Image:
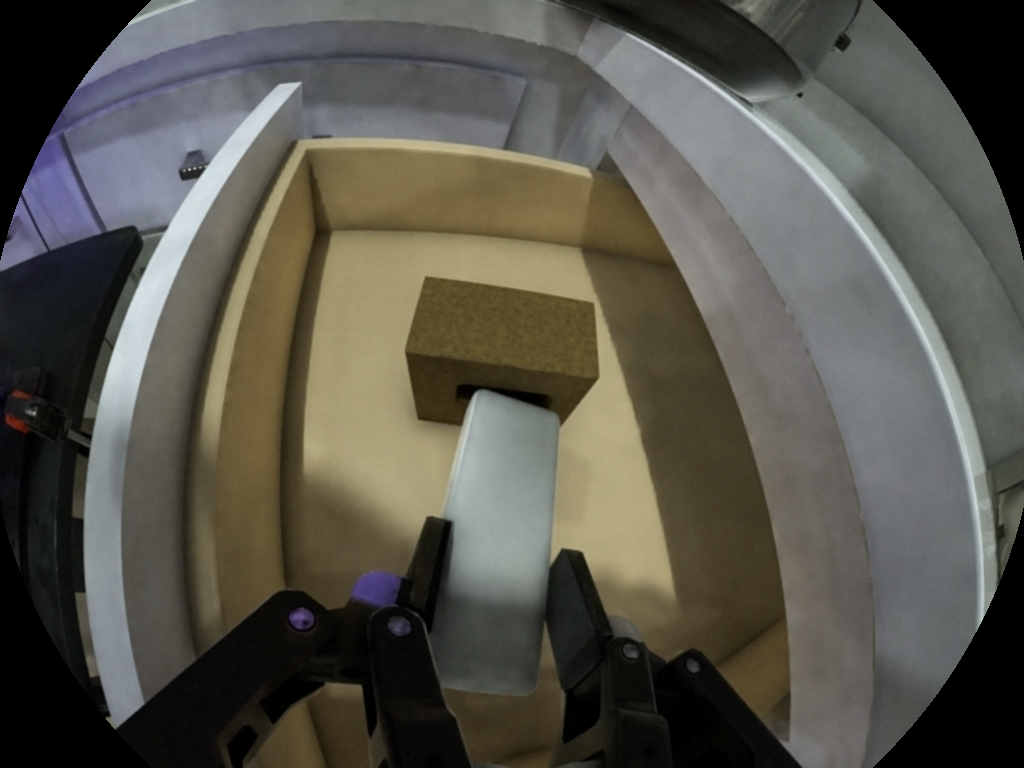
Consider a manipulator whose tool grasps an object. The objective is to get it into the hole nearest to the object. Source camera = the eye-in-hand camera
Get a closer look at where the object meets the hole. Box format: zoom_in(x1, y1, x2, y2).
zoom_in(260, 280, 720, 740)
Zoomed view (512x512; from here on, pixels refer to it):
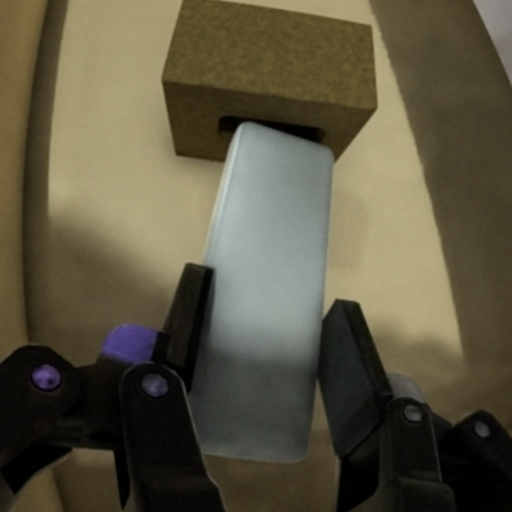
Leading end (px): (282, 143)
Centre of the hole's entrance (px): (270, 134)
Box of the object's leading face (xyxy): [235, 119, 330, 165]
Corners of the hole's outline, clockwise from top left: (218, 113), (330, 128), (316, 151), (217, 139)
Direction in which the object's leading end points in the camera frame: [0.12, -0.73, 0.67]
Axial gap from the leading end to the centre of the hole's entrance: 4 mm
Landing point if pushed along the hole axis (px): (283, 135)
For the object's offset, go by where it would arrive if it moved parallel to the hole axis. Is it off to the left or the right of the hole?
right
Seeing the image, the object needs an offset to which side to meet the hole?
The left
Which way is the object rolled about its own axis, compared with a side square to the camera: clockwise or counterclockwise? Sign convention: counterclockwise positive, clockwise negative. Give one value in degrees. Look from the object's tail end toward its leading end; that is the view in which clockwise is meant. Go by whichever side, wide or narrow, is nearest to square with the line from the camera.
-14.6
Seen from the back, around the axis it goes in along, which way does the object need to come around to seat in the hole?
Counterclockwise
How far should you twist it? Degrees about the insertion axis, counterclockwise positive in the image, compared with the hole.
+9.1
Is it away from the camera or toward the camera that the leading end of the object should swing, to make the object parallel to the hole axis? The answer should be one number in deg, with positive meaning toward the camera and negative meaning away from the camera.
14.1
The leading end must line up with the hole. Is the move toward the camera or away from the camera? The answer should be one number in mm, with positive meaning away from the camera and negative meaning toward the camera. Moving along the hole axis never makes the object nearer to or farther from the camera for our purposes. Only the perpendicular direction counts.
0
